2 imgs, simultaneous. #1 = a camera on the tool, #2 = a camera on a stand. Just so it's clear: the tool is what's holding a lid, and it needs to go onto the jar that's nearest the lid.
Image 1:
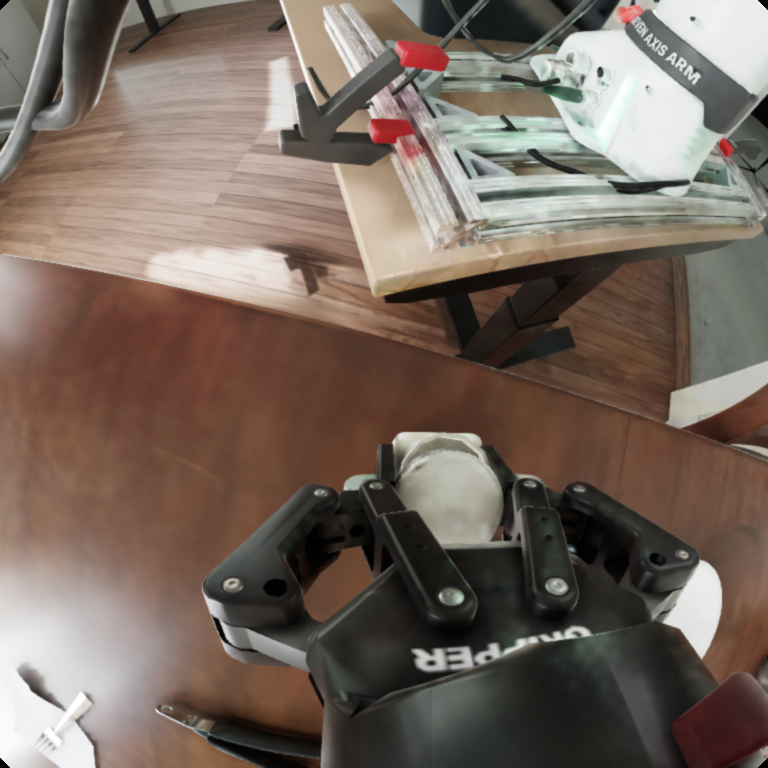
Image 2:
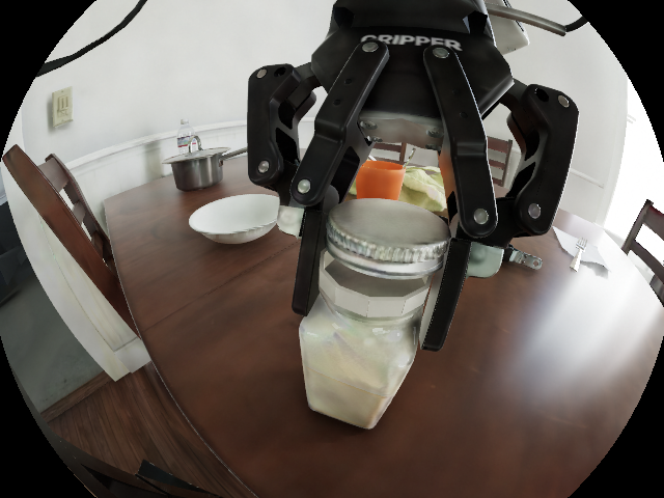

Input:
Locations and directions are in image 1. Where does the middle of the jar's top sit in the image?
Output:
(447, 480)

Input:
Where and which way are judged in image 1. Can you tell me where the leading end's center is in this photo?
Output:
(445, 504)

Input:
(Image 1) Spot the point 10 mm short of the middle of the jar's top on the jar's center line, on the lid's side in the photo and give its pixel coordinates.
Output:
(452, 481)

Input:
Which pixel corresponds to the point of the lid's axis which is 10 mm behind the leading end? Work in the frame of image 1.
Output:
(450, 507)

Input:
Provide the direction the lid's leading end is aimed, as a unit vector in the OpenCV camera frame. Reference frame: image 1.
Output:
[-0.01, 0.20, 0.98]

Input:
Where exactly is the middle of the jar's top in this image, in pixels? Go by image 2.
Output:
(377, 261)

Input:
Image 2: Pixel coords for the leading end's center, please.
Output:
(386, 243)

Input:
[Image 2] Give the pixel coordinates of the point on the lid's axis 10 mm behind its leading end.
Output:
(390, 217)

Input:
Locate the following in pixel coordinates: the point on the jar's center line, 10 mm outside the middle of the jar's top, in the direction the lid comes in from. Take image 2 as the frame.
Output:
(381, 233)

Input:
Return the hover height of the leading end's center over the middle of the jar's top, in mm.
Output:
2

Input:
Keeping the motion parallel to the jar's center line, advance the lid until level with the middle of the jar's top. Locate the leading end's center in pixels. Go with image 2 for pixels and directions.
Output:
(385, 248)

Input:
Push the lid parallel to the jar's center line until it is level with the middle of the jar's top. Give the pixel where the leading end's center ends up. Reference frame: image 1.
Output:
(444, 503)

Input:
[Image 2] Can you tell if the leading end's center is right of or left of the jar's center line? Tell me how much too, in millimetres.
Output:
2 mm right

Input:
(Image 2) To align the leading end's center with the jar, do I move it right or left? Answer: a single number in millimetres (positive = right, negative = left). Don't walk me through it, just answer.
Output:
-2

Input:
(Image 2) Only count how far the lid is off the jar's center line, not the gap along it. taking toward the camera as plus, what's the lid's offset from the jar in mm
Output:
-9 mm

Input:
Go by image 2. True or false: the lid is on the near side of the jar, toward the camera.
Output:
False

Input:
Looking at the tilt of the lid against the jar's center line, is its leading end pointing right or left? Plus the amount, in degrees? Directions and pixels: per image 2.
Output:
1° left

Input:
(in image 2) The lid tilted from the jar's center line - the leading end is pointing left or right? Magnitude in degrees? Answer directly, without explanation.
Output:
1° left
